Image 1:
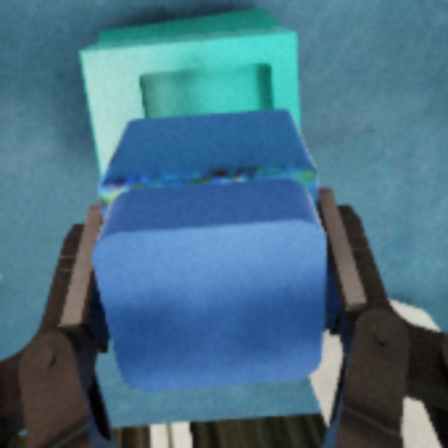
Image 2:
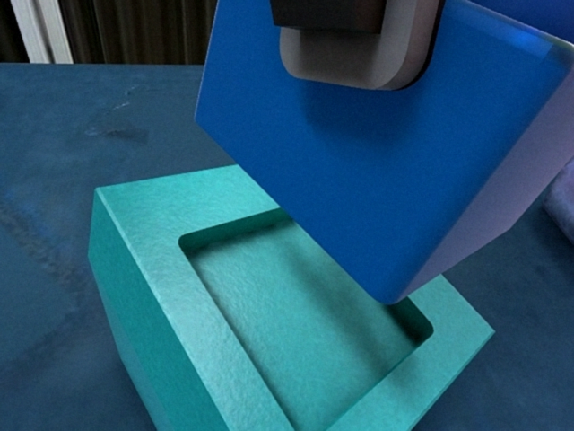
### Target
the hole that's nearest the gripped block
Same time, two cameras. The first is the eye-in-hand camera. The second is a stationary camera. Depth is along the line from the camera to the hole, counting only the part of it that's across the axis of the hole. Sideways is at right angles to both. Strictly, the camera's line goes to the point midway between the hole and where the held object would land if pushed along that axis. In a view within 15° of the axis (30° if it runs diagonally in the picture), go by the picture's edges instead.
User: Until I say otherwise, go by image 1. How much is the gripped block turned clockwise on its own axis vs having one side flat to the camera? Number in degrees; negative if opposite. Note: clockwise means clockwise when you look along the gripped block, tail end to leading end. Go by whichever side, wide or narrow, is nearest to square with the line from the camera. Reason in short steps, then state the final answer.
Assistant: Across its leading end, its midline runs from (136, 189) to (291, 178)
Square to the camera, that would run from (136, 185) to (291, 182)
So it's rolled about 4° anticlockwise
So: -4

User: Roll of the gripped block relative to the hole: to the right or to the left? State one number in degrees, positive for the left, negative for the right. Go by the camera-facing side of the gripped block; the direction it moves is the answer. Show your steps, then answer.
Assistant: Across its leading end, its midline runs from (136, 189) to (291, 178)
Matched to the hole, that would run from (136, 190) to (291, 177)
So it's rolled about 1° to the right
So: -1

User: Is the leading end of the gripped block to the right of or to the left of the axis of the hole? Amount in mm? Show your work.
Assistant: Leading end at (214, 183), hole at (211, 130)
Gap along the axis ≈ 40.0 mm
Pushed straight in, it lands at (213, 148)
Its miss has a component of 1.4 px to the right
Scale that way ≈ 1.96 px/mm
Offset = 1.4 / 1.96 = 0.7 mm
So: right, 0.7 mm

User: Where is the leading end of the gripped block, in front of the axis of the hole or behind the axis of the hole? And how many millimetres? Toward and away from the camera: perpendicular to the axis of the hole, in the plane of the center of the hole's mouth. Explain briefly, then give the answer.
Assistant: Image 1: leading end at (214, 183), hole at (211, 130)
Image 2: leading end at (360, 175), hole at (315, 287)
Let g be the gap along the axis, d the offset away from image 1's camera, and s the offset to the right in image 1
s ≈ 0.7 mm
In image 1 it looks 21.9 mm out along the axis: 0.33 g + 0.95 d = 21.9
In image 2 it looks 29.7 mm out along the axis: 0.69 g + 0.26 d - 0.67 s = 29.7
Solving: g = 40.3 mm, d = 9.0 mm
So: behind, 9.0 mm

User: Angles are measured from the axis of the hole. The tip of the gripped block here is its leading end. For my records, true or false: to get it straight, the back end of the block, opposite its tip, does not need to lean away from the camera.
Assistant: True

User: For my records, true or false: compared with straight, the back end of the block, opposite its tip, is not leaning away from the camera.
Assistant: False
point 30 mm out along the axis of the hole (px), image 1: (211, 153)
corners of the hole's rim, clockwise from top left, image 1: (138, 73), (271, 61), (278, 183), (155, 195)
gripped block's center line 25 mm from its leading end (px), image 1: (214, 224)
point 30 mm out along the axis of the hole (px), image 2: (364, 226)
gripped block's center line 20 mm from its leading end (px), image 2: (397, 103)
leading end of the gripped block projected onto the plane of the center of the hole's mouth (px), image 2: (297, 264)
